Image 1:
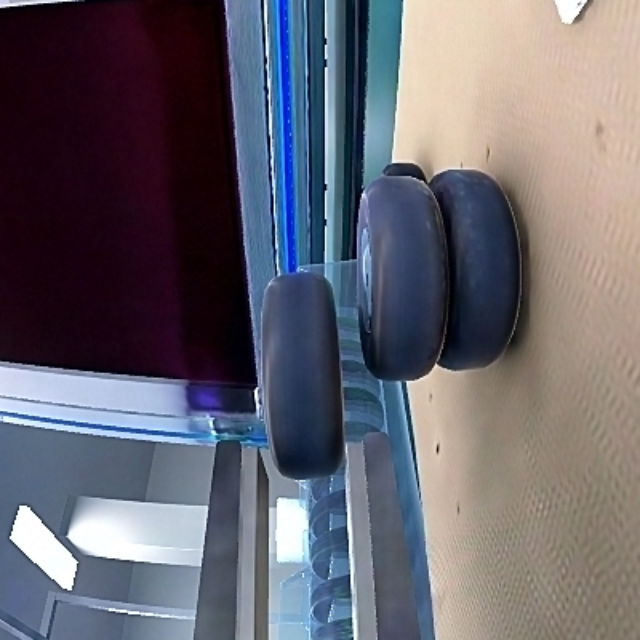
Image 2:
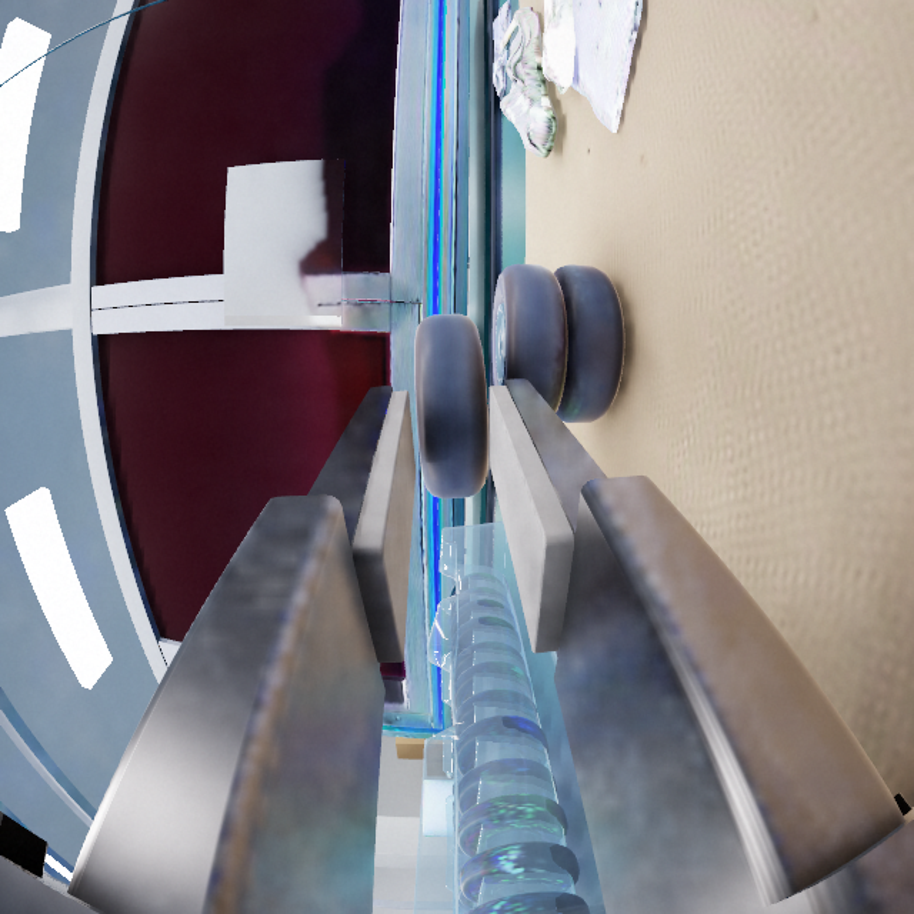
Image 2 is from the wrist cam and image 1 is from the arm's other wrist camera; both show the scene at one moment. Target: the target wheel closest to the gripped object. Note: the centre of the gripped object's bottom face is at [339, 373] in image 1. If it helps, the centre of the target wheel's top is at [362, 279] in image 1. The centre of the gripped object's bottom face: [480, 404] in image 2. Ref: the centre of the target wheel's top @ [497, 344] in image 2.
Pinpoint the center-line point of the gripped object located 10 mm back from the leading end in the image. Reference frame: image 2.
[439, 407]

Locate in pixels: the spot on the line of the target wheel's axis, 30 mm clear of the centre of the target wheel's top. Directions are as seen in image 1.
[222, 281]

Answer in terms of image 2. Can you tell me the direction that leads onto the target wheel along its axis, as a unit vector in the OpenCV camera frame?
[1.00, 0.00, 0.02]

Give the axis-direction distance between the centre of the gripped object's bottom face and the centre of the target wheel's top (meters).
0.0055

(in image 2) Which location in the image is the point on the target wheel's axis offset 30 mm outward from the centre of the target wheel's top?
[384, 344]

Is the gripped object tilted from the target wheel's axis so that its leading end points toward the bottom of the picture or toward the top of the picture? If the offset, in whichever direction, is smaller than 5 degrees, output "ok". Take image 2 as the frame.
ok

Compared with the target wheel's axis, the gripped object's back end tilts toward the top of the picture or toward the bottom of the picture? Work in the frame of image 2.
down

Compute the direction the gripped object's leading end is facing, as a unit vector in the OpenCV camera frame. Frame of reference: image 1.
[1.00, -0.07, -0.06]

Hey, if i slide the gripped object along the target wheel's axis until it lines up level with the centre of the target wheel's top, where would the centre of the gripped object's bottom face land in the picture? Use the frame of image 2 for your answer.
[503, 405]

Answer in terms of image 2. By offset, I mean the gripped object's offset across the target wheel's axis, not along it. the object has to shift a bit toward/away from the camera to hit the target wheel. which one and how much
away, 12.7 mm

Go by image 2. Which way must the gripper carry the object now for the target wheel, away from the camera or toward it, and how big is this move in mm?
Away from the camera, 12.7 mm.

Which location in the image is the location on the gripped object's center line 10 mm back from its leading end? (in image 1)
[291, 376]

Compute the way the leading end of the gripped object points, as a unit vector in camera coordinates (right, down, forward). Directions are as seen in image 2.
[1.00, -0.06, 0.03]

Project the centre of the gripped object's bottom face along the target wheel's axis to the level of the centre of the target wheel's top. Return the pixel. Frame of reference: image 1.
[364, 373]
